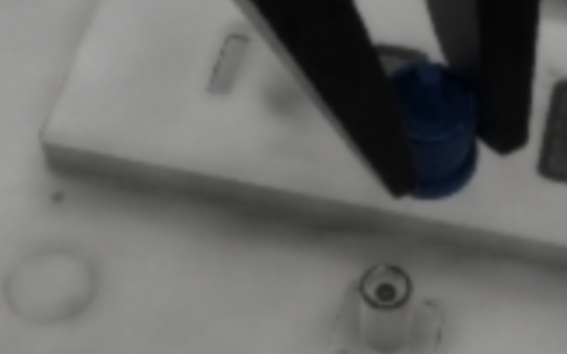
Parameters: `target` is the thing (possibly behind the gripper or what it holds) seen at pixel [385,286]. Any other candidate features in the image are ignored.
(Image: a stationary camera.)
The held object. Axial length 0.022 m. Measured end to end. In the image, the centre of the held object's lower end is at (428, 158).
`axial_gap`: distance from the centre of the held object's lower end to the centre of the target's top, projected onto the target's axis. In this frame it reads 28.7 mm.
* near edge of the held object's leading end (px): (428, 202)
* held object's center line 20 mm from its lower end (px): (427, 80)
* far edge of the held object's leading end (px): (428, 115)
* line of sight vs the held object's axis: 30°
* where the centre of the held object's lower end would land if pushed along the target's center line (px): (425, 262)
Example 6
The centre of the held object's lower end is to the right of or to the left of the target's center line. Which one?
right
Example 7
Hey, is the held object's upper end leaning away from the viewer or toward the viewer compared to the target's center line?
toward
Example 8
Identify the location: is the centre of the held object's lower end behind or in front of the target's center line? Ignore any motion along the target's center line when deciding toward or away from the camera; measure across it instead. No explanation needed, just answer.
behind
